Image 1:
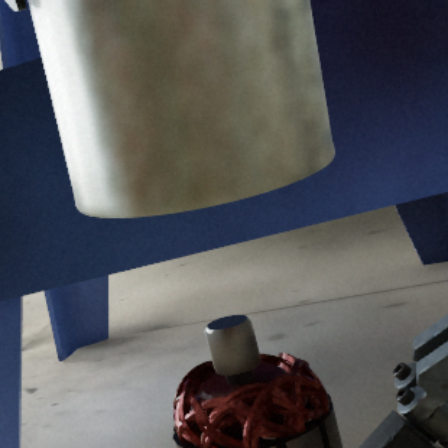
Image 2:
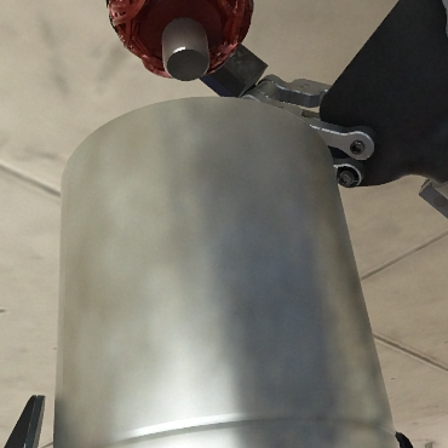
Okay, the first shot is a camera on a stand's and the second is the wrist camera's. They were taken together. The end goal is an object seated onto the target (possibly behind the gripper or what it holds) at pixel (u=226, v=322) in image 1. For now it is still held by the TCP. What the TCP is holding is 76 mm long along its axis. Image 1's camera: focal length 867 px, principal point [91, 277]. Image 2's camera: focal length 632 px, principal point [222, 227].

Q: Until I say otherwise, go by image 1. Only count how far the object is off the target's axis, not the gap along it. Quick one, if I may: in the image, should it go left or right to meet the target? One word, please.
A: left
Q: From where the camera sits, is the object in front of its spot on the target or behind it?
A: in front
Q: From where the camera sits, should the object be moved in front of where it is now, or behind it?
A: behind
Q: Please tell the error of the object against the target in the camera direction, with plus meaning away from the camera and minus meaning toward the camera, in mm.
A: -4 mm
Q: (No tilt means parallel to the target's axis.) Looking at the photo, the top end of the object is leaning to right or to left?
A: right
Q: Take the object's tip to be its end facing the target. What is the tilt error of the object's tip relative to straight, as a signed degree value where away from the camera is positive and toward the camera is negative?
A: +4°
